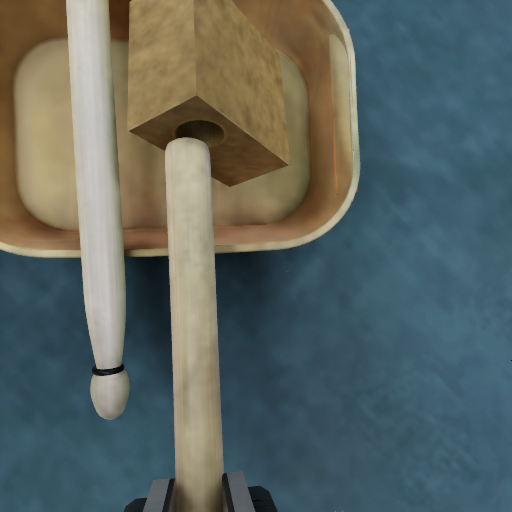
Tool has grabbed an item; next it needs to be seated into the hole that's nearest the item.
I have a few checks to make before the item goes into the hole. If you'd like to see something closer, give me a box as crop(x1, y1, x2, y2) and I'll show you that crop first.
crop(70, 60, 290, 280)
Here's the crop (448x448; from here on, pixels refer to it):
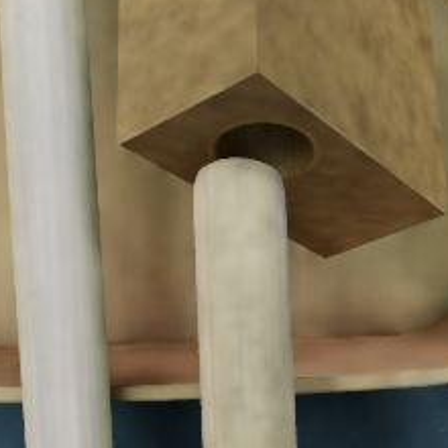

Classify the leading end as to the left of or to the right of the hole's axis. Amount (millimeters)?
Left, 4.5 mm

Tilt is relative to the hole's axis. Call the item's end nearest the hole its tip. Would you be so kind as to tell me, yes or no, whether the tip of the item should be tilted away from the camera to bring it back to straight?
Yes

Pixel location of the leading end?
(238, 168)

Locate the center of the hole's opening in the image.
(264, 152)

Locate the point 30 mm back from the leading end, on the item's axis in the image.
(243, 339)

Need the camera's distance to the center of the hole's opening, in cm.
16.4 cm

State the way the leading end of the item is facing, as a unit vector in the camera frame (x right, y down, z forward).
[-0.05, -0.99, 0.16]

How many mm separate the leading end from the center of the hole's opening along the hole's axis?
3.4 mm

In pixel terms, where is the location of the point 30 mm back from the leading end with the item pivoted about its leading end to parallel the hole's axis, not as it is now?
(242, 331)

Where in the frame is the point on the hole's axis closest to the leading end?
(265, 169)

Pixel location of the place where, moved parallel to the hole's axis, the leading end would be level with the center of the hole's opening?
(238, 151)

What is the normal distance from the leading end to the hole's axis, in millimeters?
4.5 mm
